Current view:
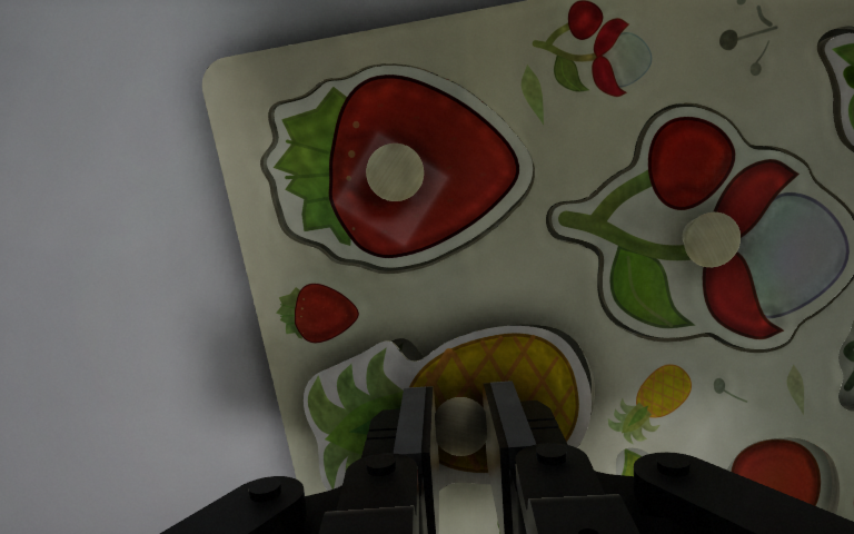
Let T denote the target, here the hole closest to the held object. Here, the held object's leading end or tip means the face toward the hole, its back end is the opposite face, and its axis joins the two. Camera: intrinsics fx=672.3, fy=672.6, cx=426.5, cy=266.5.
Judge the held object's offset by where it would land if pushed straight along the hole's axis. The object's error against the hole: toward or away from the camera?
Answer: Toward
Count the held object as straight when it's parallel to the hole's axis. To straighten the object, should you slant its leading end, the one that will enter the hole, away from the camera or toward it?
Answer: toward
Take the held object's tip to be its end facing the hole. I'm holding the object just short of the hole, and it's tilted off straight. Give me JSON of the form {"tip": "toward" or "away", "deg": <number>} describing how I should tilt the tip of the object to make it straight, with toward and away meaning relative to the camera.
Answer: {"tip": "toward", "deg": 16}
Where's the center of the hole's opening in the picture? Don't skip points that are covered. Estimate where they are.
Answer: (460, 407)
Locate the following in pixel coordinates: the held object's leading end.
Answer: (449, 408)
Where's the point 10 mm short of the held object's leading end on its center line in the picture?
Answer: (449, 414)
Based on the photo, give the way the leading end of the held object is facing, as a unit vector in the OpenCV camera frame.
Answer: [0.03, 0.09, 1.00]
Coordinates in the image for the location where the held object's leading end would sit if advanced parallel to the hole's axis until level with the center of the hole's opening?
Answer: (447, 395)
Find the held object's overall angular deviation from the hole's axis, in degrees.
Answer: 16 degrees
